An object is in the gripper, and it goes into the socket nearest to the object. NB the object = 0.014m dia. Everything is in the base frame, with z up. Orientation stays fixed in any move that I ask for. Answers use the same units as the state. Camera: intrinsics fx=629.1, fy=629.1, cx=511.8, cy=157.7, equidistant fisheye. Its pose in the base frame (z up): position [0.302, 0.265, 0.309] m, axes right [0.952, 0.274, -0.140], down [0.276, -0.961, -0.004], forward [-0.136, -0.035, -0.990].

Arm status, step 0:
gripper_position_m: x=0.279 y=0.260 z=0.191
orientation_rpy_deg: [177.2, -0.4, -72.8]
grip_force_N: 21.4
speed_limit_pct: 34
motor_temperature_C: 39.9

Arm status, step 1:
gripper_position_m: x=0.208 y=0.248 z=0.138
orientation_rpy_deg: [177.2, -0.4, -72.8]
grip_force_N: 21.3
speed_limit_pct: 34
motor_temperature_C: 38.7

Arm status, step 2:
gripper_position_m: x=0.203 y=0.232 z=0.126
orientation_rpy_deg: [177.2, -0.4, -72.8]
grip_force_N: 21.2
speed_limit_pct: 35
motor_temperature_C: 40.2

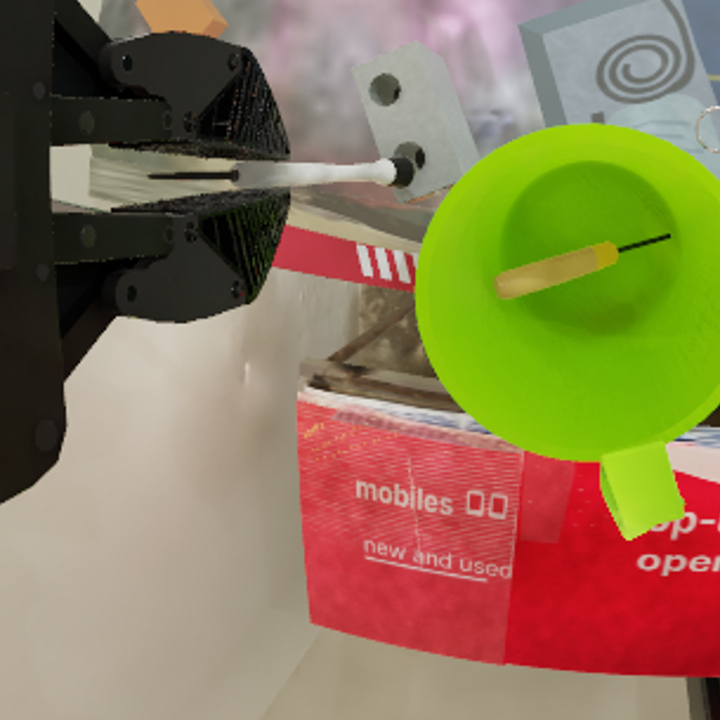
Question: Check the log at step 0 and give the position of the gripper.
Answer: x=0.279 y=0.260 z=0.191
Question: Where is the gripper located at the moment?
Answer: x=0.203 y=0.232 z=0.126
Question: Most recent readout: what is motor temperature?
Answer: 40.2 C
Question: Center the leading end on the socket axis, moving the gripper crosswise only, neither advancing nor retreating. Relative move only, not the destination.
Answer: x=-0.004 y=0.005 z=0.000
